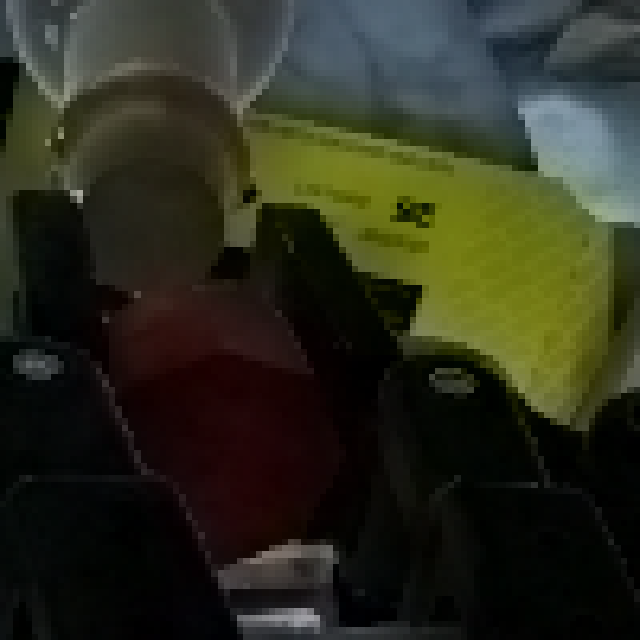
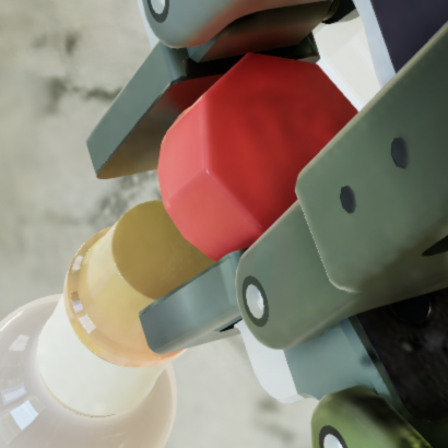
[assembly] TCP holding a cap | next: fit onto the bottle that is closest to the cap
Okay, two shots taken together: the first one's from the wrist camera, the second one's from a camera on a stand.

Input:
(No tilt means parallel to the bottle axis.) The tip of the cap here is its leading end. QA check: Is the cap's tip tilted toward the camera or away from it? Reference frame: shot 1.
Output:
The tip is tilted 3° away from the camera.

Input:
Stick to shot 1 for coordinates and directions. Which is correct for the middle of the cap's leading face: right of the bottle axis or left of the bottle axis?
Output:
Right

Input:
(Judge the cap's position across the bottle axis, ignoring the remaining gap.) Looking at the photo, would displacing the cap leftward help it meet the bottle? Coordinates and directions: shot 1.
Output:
Yes

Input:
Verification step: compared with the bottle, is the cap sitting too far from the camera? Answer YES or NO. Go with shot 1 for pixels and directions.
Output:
YES
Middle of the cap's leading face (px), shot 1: [190, 389]
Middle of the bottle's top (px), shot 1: [148, 230]
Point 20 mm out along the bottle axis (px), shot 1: [147, 314]
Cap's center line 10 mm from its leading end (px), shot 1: [208, 441]
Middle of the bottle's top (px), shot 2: [166, 250]
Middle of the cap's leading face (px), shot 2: [239, 182]
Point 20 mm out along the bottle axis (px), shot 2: [200, 196]
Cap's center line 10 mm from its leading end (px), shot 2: [273, 156]
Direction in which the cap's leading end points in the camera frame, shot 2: [-0.40, 0.20, 0.90]
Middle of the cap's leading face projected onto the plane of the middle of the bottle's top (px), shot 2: [174, 275]
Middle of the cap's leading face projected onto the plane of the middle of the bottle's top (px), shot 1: [186, 236]

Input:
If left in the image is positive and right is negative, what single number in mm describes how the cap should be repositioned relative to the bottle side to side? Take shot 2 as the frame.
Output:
+1 mm

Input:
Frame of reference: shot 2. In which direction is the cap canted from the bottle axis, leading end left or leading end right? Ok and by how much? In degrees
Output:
Left, 7 degrees
